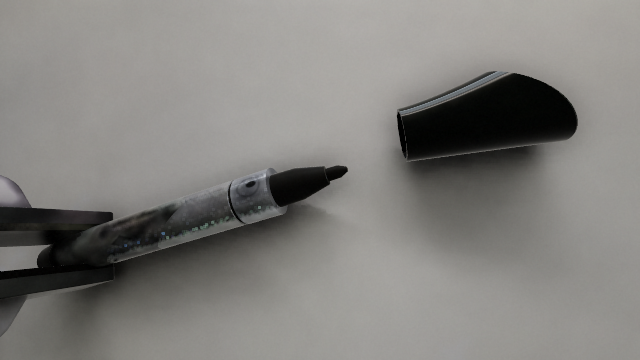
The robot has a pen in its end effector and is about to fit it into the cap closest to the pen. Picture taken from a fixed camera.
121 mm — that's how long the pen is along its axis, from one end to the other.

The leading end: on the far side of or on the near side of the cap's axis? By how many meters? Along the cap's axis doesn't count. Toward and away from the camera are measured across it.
Unclear from this view: probably between 0.0080 m to the near side and 0.0030 m to the far side. I'd look again from closer, or from another side.
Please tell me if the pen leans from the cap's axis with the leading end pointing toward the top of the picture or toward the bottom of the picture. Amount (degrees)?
7° up
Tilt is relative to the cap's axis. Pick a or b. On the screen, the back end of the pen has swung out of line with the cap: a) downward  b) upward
a
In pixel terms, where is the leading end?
(348, 168)
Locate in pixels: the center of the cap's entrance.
(401, 135)
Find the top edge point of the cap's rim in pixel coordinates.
(398, 112)
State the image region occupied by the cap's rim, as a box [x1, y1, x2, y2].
[397, 112, 406, 158]
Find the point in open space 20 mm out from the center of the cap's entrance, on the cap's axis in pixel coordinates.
(335, 148)
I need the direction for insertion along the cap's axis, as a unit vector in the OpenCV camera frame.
[0.96, -0.17, -0.22]
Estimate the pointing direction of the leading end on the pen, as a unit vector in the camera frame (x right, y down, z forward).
[0.94, -0.29, -0.19]
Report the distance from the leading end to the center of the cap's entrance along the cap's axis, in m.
0.0172
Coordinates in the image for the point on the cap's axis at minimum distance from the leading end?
(344, 147)
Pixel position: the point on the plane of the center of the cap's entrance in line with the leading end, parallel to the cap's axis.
(406, 157)
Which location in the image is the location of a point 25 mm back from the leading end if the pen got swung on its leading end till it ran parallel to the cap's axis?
(272, 182)
